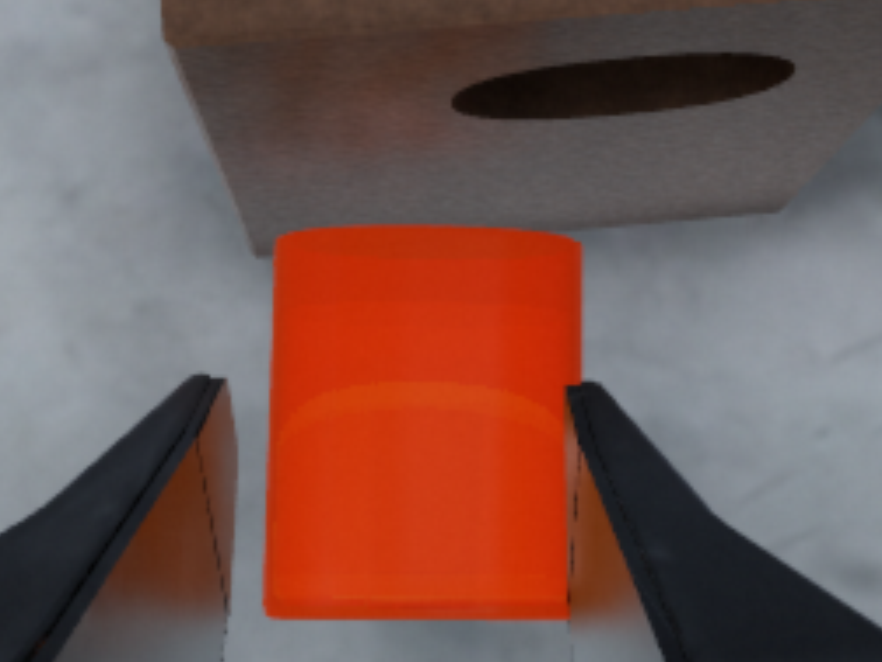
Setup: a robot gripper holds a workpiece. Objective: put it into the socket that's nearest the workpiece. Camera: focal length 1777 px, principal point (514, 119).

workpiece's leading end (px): (429, 242)
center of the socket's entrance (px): (623, 88)
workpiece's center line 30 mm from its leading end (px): (422, 608)
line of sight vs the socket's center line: 74°
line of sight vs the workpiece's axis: 78°
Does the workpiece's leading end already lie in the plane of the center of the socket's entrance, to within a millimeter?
no
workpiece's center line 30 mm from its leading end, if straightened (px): (462, 606)
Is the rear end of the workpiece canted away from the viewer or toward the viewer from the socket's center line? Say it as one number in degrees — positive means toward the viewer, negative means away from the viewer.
1
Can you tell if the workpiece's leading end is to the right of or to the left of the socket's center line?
left
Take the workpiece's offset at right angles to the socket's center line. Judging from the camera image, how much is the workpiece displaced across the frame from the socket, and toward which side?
17.3 mm toward the left
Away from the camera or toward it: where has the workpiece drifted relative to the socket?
Away from it
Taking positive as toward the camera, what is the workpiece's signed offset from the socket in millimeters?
-11.7 mm
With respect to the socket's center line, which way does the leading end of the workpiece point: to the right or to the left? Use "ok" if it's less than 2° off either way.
right
